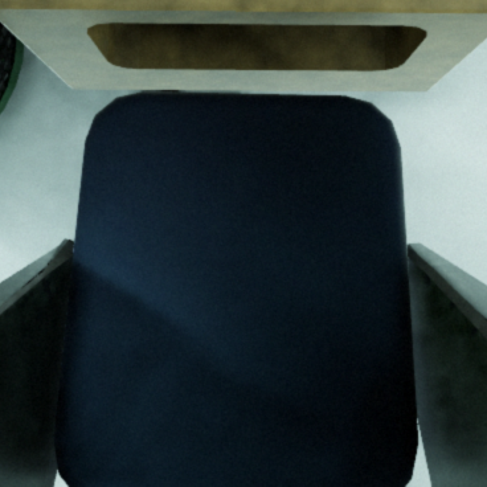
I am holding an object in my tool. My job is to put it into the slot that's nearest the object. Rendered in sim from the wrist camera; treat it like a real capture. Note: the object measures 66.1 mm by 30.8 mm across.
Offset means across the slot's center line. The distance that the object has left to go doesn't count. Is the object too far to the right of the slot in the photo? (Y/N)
N
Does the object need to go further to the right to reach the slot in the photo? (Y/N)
Y
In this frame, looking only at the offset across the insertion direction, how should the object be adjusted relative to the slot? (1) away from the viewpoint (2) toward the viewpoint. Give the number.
2
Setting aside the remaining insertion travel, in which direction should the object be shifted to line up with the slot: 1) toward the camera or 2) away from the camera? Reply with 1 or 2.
1
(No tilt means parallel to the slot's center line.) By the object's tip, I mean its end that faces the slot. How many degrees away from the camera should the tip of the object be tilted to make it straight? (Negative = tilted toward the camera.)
-11°
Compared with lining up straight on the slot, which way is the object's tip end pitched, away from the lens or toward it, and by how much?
Away from the lens, 11°
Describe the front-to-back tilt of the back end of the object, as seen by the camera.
Leaning toward the camera
